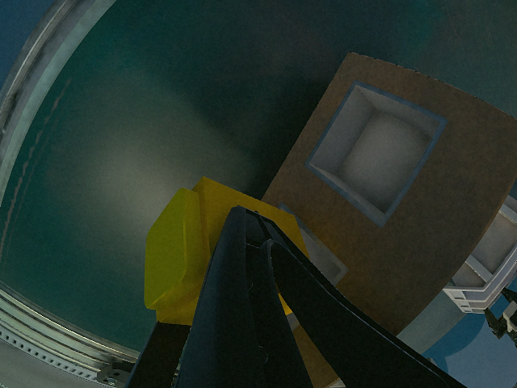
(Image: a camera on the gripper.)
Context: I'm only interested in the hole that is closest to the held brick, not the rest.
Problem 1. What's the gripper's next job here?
Swing the held brick's back end 10 degrees toward the bottom of the picture, pivoting on its leading end. Twist it 17 degrees counterclockwise, as seen from its back end. Shift the held brick 5.1 mm to the far side. Then slide it straight in.
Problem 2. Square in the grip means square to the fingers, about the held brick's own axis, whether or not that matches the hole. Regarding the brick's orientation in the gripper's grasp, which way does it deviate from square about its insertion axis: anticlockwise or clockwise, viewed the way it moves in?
Clockwise
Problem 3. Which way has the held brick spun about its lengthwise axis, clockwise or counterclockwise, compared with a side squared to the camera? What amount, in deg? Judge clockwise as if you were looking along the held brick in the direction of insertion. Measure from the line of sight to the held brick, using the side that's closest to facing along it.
33 degrees counterclockwise
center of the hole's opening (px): x=283, y=270
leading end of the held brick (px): x=275, y=274
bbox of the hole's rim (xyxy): [241, 207, 341, 332]
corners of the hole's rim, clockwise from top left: x=281, y=207, x=341, y=270, x=284, y=332, x=241, y=269
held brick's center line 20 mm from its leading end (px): x=230, y=265
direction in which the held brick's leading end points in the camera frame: [0.73, 0.33, 0.59]
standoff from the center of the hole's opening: 10.5 mm
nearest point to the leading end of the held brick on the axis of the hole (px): x=265, y=272
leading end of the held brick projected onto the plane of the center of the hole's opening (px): x=293, y=272
